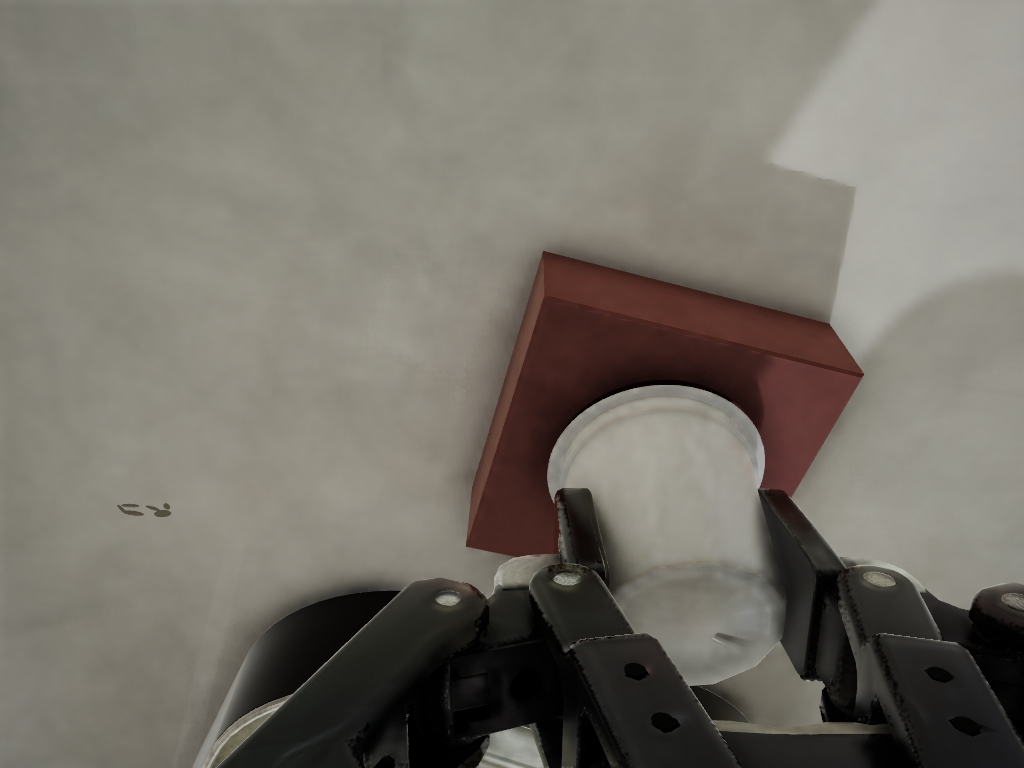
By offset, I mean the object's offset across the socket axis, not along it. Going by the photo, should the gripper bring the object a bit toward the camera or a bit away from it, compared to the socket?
A bit away from the camera, 4 mm.
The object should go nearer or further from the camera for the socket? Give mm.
Further, 4 mm.
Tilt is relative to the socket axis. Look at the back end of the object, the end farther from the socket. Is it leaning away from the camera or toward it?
Away
